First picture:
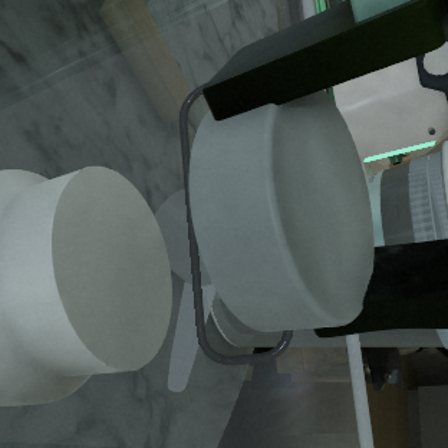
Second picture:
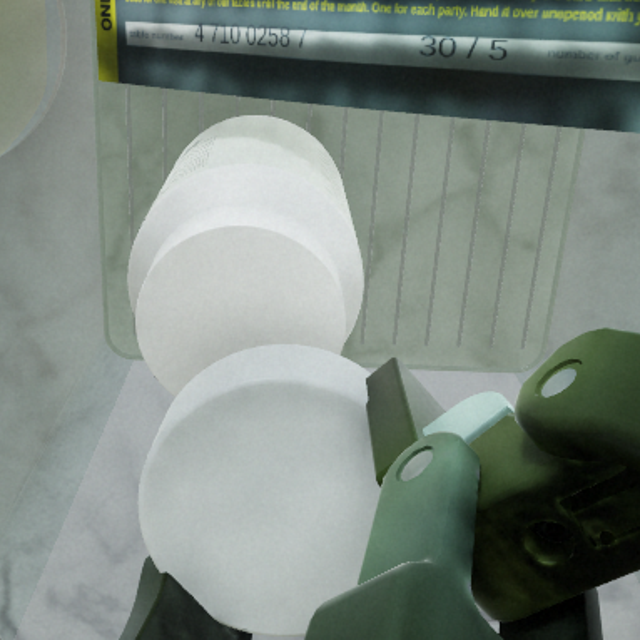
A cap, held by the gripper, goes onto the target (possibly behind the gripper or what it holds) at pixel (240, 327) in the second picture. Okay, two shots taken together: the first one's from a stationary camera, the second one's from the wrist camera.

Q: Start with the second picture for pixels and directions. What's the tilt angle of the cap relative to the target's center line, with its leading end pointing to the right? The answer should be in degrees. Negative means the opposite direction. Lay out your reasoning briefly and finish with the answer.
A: Leading end at (285, 469)
10 mm back along its center line: (283, 497)
If it were straight, that would be at (286, 503)
The difference has a component of 2.6 px to the left
At about 6.01 px/mm, that's 2.6 / 6.01 = 0.4 mm
Its rear end leans asin(0.4 / 10) = 2° that way, so its leading end points to the right
So: 2
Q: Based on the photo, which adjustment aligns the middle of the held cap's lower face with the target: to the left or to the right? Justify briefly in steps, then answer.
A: Leading end at (285, 469), target at (240, 327)
Gap along the axis ≈ 21.5 mm
Pushed straight on, it lands at (285, 409)
Its miss has a component of 49.0 px to the right
Scale that way ≈ 5.07 px/mm
Offset = 49.0 / 5.07 = 9.7 mm
So: Left
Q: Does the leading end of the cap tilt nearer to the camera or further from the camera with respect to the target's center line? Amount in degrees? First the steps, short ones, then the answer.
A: If it were straight, the cap would be seen about 34° from end-on
It's seen about 27° from end-on
Its rear end leans 34 - 27 = 7° nearer to the camera, so its leading end points further from the camera
So: 7 deg further
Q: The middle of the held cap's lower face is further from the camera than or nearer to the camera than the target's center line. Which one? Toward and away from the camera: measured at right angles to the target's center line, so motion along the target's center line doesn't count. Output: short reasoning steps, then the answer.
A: The second picture: leading end at (285, 469), target at (240, 327)
The first picture: leading end at (254, 216), target at (120, 267)
Let g be the gap along the axis, d the offset away from the second picture's camera, and s the offset to the right in the second picture
s ≈ 9.7 mm
In the second picture it looks 24.1 mm out along the axis: 0.41 g + 0.91 d - 0.07 s = 24.1
In the first picture it looks 28.6 mm out along the axis: 0.84 g + 0.52 d + 0.15 s = 28.6
Solving: g = 21.4 mm, d = 17.6 mm
So: Further
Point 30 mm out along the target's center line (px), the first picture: (267, 236)
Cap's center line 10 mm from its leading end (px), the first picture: (301, 206)
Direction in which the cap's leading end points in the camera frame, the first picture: [-0.73, 0.13, 0.67]
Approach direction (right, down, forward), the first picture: [-0.80, 0.15, 0.58]
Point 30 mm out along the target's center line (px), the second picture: (231, 403)
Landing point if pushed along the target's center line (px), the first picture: (162, 238)
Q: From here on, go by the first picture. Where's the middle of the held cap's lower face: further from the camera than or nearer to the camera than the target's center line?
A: Further
